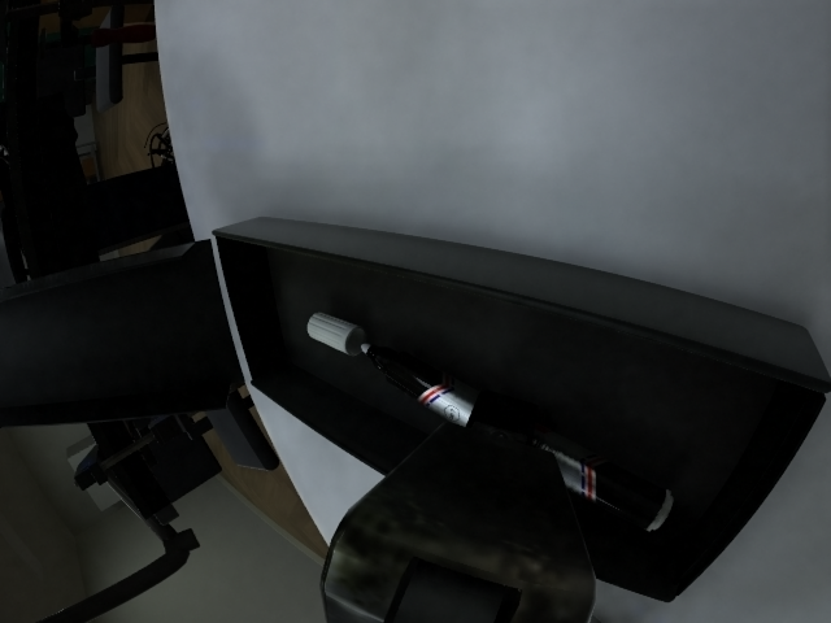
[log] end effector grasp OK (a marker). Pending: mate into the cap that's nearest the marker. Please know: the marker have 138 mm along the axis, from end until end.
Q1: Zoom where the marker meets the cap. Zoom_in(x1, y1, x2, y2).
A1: zoom_in(320, 280, 450, 410)
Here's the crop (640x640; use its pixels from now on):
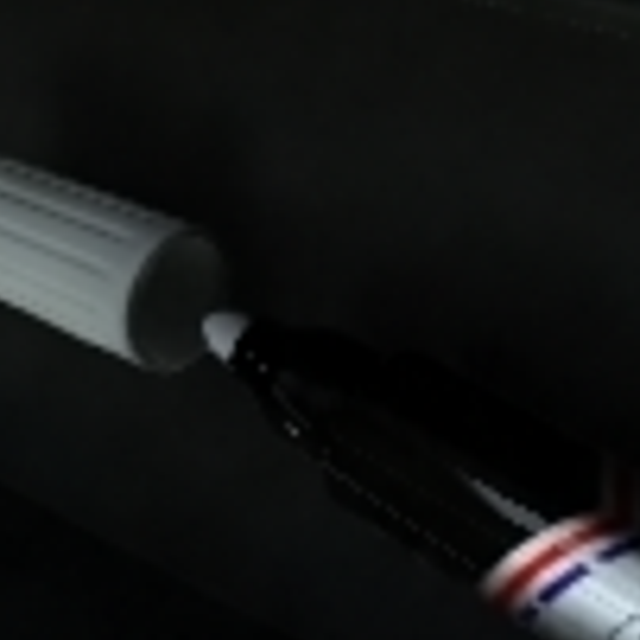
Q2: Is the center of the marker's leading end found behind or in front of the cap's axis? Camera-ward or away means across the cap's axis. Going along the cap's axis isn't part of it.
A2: behind
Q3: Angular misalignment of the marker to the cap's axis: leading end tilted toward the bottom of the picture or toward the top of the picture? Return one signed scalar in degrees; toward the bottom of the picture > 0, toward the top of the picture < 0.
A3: -8
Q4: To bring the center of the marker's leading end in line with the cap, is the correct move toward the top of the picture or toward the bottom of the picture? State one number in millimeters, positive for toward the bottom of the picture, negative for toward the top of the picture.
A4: -0.7
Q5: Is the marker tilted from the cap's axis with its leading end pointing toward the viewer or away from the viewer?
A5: toward
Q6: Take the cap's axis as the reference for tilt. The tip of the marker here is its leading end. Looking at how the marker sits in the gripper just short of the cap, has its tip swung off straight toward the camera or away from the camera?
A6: Its tip has swung 4° toward the camera.
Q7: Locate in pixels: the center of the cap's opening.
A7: x=182, y=300
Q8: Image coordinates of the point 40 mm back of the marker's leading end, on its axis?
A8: x=560, y=535
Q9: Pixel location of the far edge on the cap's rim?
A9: x=220, y=316
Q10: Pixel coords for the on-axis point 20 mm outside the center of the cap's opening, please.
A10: x=349, y=368
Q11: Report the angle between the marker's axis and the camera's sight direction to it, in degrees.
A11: 55°
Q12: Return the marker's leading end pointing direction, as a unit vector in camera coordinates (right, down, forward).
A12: [-0.77, -0.38, 0.51]
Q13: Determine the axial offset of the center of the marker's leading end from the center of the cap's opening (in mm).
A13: 2.3 mm
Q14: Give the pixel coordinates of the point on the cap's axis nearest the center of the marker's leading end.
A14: x=200, y=308
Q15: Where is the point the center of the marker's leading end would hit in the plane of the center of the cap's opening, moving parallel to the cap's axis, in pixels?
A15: x=189, y=313
